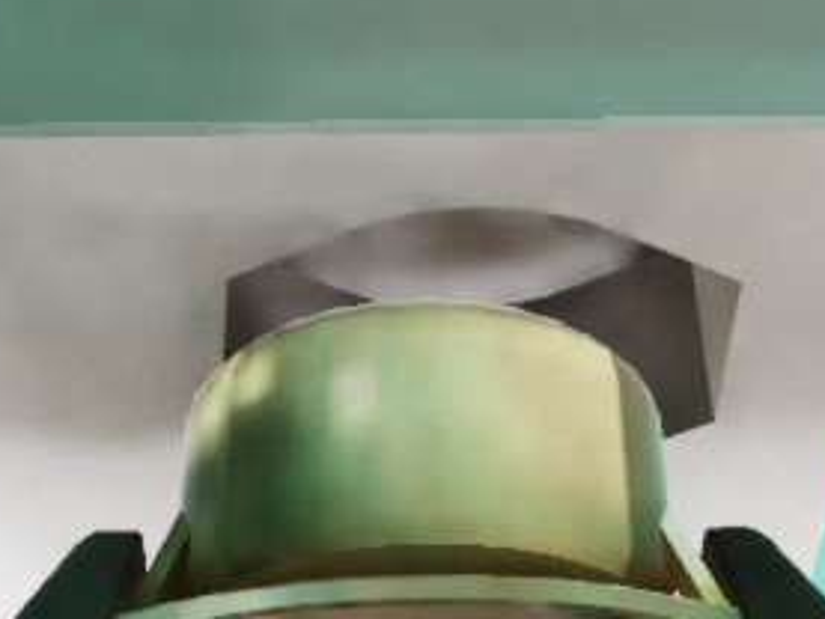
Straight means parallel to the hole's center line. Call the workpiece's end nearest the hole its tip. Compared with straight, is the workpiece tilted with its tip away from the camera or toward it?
It's tilted with its tip toward the camera.
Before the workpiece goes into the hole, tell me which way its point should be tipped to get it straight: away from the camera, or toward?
Away
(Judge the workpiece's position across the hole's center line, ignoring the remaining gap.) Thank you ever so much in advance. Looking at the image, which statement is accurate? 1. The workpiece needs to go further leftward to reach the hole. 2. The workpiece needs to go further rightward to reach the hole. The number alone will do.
2
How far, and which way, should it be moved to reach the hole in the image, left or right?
2.9 mm right
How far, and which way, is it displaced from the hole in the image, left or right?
2.9 mm left
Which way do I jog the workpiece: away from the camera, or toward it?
away
